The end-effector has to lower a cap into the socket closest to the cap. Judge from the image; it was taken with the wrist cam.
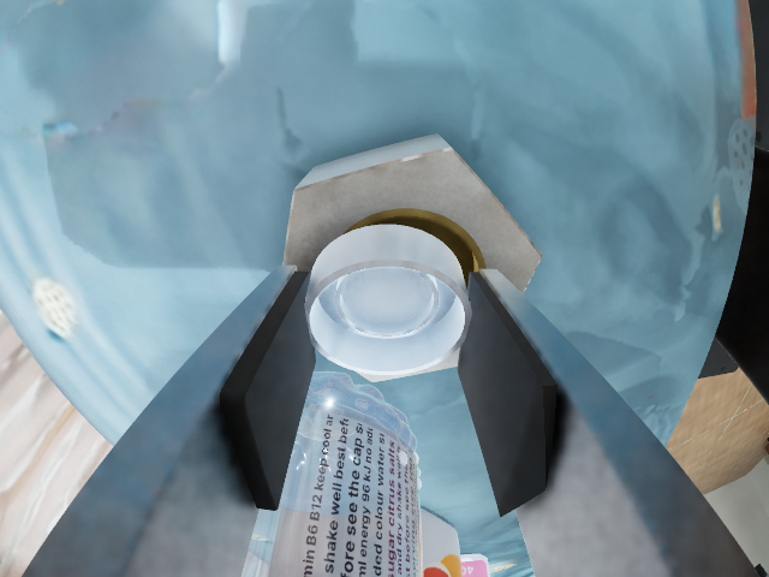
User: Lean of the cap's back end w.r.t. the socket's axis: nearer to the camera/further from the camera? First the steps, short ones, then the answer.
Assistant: If it were straight, the cap would be seen about 31° from end-on
It's seen about 42° from end-on
Its back end leans 42 - 31 = 11° further from the camera, so its leading end points nearer to the camera
=> Further

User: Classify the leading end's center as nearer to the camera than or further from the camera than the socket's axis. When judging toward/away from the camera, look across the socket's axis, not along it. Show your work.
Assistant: Leading end at (386, 286), socket at (405, 287)
Gap along the axis ≈ 5.2 mm
Pushed straight in, it lands at (387, 275)
Its miss has a component of 12.7 px nearer to the camera
Scale that way ≈ 3.61 px/mm
Offset = 12.7 / 3.61 = 3.5 mm
=> Nearer

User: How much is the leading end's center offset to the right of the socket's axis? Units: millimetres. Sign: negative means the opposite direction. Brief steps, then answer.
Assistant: Leading end at (386, 286), socket at (405, 287)
Gap along the axis ≈ 5.2 mm
Pushed straight in, it lands at (387, 275)
Its miss has a component of 17.8 px to the left
Scale that way ≈ 4.19 px/mm
Offset = 17.8 / 4.19 = 4.2 mm
=> -4.2

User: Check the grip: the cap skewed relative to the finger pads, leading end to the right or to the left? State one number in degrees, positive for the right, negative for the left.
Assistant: 0
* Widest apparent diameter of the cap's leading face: 152 px
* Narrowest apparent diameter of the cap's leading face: 114 px
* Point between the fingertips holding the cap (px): (386, 320)
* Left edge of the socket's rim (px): (330, 289)
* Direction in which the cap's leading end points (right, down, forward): [0.00, -0.67, 0.74]
